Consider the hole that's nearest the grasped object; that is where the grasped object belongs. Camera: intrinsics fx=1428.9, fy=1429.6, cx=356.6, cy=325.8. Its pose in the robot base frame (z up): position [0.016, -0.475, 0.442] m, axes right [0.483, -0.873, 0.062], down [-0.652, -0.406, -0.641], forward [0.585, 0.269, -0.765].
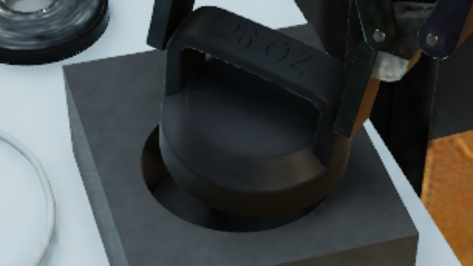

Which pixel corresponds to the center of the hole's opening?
(239, 161)

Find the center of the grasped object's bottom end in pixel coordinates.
(255, 142)

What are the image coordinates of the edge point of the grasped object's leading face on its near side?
(254, 218)

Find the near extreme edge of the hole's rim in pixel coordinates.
(239, 232)

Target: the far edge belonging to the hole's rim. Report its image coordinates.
(240, 95)

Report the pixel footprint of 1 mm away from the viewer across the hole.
1.7

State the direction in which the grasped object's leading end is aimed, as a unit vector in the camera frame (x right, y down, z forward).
[-0.12, 0.54, 0.84]

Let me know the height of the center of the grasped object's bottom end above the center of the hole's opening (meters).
0.0102

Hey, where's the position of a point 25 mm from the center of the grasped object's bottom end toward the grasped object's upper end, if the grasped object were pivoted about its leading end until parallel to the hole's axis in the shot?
(255, 94)

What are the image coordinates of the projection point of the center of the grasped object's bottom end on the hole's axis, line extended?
(239, 142)

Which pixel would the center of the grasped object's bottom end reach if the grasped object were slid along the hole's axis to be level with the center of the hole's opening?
(254, 161)

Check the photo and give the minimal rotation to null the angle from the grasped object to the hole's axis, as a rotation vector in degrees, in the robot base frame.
[-6, 5, 0]

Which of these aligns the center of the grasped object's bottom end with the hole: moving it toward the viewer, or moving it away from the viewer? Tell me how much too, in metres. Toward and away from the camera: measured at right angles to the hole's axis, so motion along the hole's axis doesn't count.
0.0003 m toward

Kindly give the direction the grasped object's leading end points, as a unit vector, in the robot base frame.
[0.08, 0.11, -0.99]

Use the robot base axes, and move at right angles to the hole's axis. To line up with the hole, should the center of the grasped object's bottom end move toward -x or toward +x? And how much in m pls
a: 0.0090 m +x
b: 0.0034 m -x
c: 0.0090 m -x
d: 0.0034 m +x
b

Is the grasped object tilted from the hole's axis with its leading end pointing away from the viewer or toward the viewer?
away

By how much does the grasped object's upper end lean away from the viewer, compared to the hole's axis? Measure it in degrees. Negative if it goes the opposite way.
-7

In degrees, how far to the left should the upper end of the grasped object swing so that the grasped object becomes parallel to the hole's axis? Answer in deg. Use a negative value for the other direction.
3
